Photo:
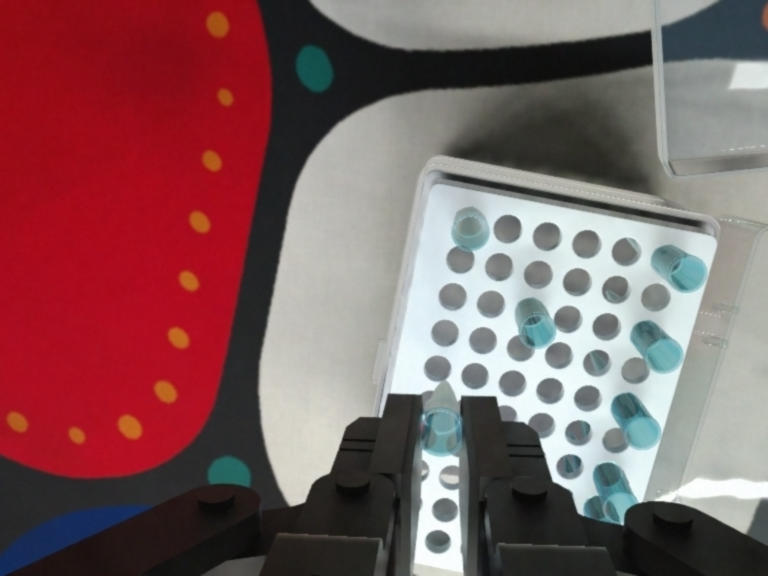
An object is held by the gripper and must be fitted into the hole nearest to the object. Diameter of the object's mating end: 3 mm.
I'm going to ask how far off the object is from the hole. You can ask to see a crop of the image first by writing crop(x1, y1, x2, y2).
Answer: crop(370, 310, 510, 450)
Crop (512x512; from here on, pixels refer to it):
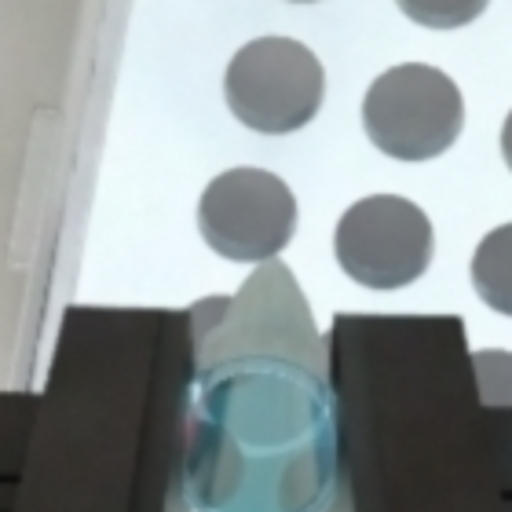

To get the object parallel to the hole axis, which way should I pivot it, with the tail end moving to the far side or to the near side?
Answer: far side

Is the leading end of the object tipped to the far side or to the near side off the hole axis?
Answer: far side

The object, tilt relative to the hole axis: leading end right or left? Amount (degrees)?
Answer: 1° right

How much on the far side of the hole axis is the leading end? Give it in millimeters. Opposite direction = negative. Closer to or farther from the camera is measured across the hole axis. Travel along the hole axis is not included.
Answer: 2.7

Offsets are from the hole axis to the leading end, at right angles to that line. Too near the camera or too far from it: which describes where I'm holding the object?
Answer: Too far from it.
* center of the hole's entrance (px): (247, 214)
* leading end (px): (273, 264)
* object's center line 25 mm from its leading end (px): (269, 313)
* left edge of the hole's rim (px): (197, 213)
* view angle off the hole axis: 19°
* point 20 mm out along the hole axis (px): (245, 310)
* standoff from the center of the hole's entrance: 3.4 mm
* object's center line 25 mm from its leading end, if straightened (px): (273, 395)
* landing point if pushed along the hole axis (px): (273, 249)
